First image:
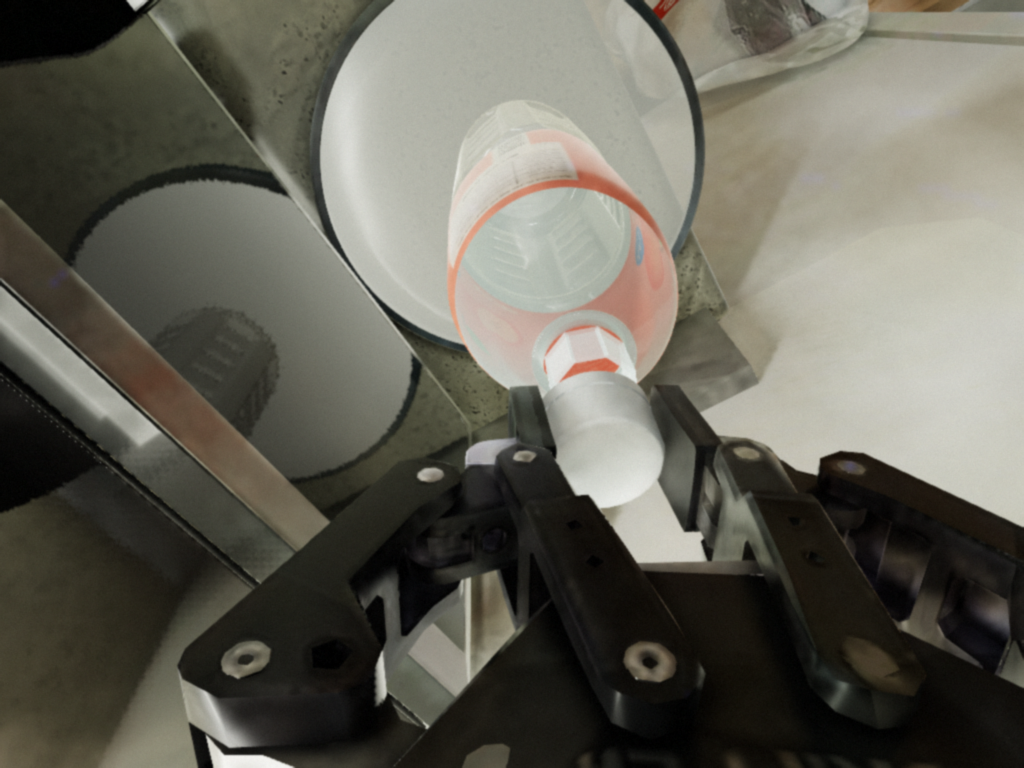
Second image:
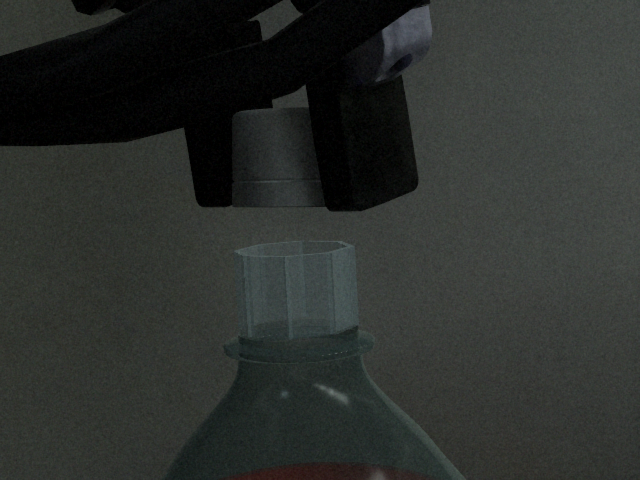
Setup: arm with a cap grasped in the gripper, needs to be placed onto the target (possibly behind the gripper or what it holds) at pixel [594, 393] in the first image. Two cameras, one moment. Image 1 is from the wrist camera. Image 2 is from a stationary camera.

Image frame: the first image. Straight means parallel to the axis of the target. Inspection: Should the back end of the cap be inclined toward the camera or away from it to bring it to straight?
The back end should be inclined 5.7° toward the camera.
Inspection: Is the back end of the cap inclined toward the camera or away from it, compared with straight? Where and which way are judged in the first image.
The back end is inclined 5.7° away from the camera.
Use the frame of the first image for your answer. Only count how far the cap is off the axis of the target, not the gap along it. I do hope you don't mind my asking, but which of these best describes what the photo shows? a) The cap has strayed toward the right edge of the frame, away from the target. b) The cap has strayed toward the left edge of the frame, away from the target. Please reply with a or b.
b
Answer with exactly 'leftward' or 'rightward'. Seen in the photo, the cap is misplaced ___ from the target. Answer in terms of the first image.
leftward
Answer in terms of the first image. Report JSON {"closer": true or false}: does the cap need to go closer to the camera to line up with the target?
{"closer": true}
